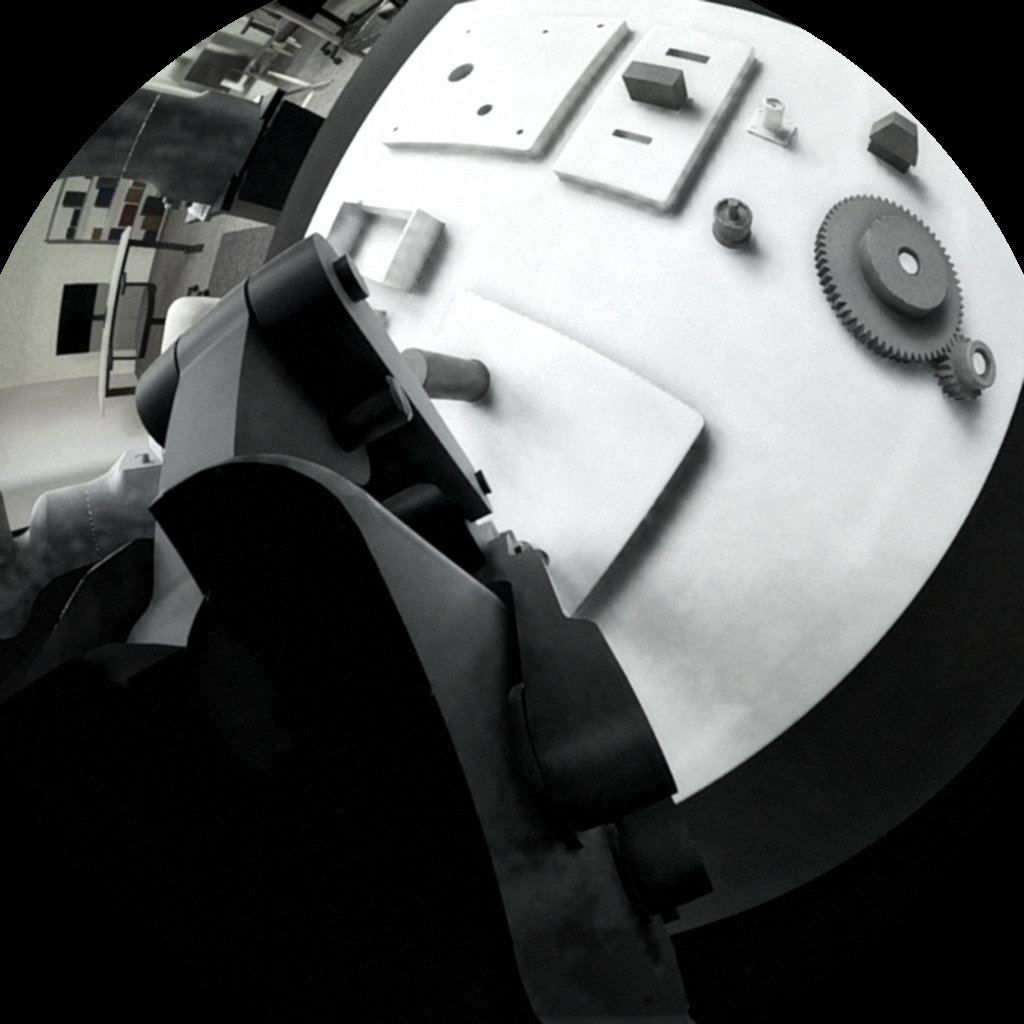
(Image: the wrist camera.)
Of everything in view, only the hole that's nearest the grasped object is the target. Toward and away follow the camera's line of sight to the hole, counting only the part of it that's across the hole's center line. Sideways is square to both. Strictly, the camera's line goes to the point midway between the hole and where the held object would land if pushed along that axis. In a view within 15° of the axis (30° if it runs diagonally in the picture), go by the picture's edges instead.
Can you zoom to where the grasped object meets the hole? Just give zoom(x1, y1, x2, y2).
zoom(470, 510, 570, 610)
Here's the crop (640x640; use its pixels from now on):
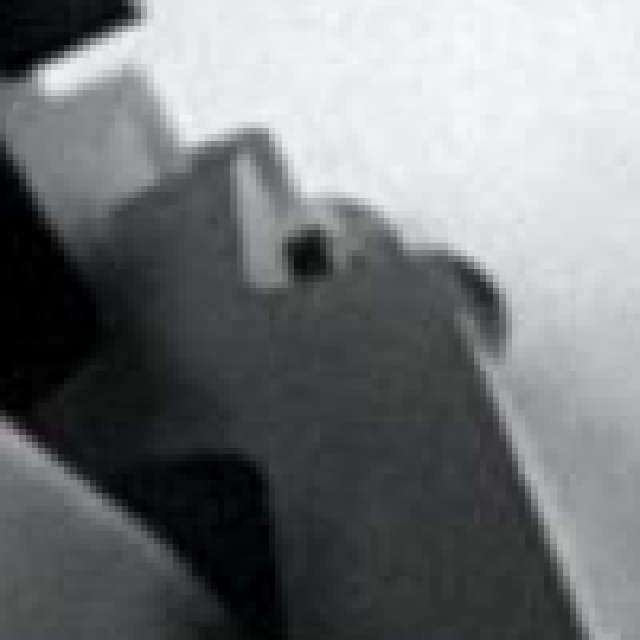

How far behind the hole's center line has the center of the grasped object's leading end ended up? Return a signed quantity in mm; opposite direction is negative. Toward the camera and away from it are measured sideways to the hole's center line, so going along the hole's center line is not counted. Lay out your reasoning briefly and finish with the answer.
Leading end at (341, 257), hole at (435, 322)
Gap along the axis ≈ 1.7 mm
Pushed straight in, it lands at (353, 249)
Its miss has a component of 24.6 px away from the viewer
Scale that way ≈ 14.71 px/mm
Offset = 24.6 / 14.71 = 1.7 mm
Answer: 1.7

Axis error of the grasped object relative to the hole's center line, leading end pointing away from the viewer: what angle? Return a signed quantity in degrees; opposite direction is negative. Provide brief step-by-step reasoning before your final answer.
Leading end at (341, 257)
10 mm back along its center line: (292, 322)
If it were straight, that would be at (263, 308)
The difference has a component of 14.1 px toward the viewer
At about 15.3 px/mm, that's 14.1 / 15.3 = 0.9 mm
Its back end leans asin(0.9 / 10) = 5° that way, so its leading end points away from the viewer
Answer: 5

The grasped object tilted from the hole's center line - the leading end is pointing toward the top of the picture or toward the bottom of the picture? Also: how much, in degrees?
up, 9°

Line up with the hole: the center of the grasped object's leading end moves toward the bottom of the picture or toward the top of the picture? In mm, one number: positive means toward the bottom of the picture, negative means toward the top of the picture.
6.3

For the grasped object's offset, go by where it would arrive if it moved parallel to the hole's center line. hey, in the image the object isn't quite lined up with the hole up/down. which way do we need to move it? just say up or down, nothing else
down

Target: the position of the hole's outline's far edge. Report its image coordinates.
(381, 359)

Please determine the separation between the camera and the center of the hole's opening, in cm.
14.6 cm

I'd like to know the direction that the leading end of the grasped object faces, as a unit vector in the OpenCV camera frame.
[0.30, -0.27, 0.92]

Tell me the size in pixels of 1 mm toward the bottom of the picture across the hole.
17.0

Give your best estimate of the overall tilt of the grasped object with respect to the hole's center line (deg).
10°
